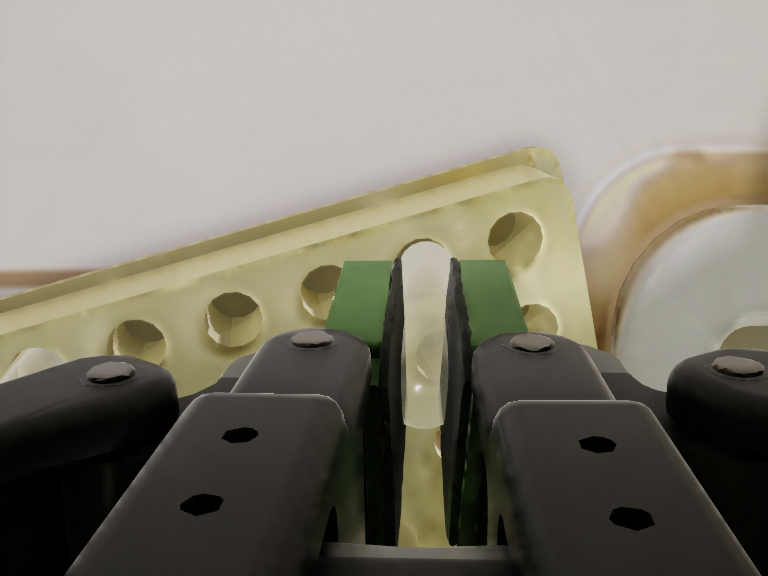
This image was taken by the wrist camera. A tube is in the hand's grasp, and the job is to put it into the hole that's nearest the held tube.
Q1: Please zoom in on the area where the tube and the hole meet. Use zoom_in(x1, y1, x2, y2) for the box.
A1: zoom_in(320, 190, 510, 380)
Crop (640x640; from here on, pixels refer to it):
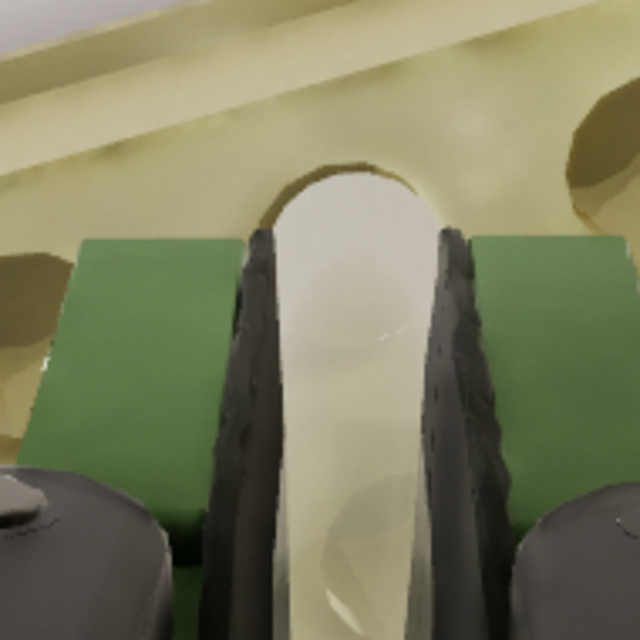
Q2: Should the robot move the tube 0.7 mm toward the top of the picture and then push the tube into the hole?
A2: No. That move goes the wrong way. Swing the tube's back end 10.9 deg right, pivoting on its leading end. Move the tube 0.7 mm toward the bottom of the picture. Then slide it straight in.
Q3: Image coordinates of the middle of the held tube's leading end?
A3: (357, 258)
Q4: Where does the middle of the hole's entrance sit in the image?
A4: (346, 255)
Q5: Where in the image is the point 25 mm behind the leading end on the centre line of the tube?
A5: (355, 373)
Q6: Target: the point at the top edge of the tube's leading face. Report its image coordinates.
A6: (358, 170)
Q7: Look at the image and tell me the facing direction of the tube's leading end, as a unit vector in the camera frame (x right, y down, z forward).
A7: [0.05, -0.27, 0.96]
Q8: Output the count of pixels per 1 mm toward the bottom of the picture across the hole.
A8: 15.1
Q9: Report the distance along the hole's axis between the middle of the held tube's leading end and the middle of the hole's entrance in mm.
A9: 3.6 mm
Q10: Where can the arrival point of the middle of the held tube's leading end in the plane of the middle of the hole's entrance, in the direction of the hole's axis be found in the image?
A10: (346, 245)
